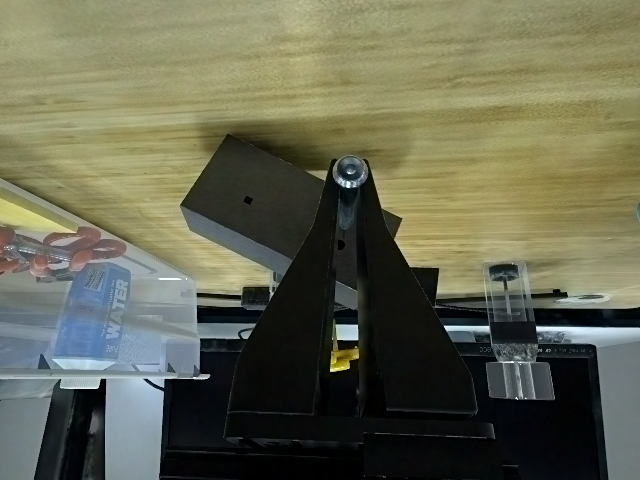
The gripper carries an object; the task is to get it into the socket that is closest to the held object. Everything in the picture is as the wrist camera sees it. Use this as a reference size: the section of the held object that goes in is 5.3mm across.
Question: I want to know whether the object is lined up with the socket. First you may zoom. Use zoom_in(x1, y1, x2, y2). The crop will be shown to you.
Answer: zoom_in(300, 190, 400, 290)
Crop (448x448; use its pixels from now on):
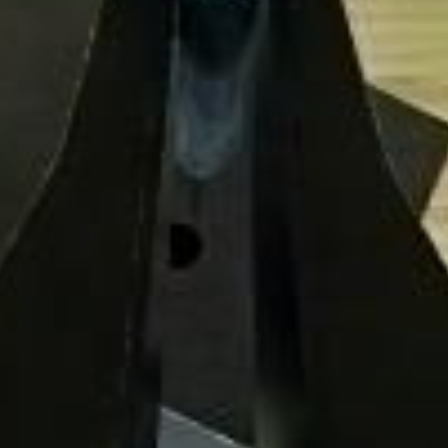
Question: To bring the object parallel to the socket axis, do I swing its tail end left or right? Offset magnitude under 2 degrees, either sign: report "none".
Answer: right
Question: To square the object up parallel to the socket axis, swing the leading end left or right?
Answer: left
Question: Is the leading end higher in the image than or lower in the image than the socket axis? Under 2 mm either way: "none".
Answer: none
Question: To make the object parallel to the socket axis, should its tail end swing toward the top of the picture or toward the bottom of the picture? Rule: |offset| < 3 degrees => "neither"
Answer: up
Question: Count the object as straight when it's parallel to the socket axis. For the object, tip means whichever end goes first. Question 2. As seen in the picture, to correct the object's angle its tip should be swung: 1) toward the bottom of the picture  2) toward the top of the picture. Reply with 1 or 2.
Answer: 1
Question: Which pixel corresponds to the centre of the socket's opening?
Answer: [178, 245]
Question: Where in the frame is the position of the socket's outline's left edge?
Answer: [155, 244]
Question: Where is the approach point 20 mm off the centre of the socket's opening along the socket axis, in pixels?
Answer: [215, 189]
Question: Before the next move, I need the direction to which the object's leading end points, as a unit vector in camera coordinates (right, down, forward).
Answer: [0.03, 0.23, 0.97]
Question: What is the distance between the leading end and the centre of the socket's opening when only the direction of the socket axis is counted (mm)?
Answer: 11.2
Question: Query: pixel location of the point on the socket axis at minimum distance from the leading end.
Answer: [198, 215]
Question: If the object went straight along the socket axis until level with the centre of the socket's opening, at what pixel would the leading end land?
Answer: [175, 247]
